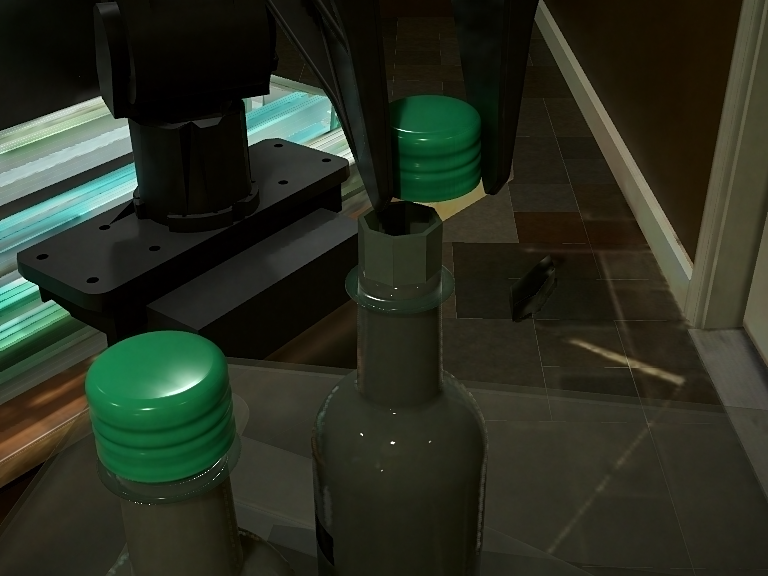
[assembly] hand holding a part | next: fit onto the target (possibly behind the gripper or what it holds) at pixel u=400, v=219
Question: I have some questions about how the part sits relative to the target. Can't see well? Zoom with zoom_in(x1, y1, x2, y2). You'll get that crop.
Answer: zoom_in(320, 60, 540, 280)
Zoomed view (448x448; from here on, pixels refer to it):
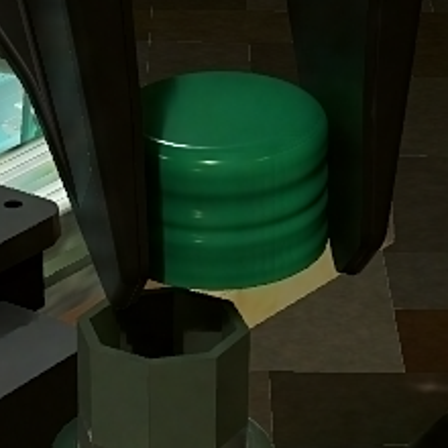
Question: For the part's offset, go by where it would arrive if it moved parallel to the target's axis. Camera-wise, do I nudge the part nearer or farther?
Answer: nearer
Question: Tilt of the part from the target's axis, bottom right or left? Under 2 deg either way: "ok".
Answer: ok
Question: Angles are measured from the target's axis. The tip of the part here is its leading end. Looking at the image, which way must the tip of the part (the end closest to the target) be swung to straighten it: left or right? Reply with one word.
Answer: left
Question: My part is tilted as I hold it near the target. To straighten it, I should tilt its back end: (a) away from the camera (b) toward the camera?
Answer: a
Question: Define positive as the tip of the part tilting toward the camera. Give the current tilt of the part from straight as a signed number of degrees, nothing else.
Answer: -3
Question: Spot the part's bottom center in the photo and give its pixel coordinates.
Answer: x=218, y=239
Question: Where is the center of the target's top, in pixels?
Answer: x=163, y=324
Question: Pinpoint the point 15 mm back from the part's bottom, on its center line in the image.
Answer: x=217, y=121
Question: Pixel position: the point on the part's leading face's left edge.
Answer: x=110, y=241
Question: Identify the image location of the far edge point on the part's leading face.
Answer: x=217, y=191
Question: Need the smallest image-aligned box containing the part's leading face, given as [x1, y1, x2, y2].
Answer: [110, 191, 327, 292]
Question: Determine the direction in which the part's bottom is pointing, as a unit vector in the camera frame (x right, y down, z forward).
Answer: [0.04, 0.83, 0.56]
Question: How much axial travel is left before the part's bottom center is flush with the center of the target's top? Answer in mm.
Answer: 6.7 mm
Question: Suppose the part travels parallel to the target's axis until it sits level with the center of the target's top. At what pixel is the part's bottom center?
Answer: x=217, y=290
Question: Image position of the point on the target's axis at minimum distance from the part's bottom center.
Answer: x=163, y=271
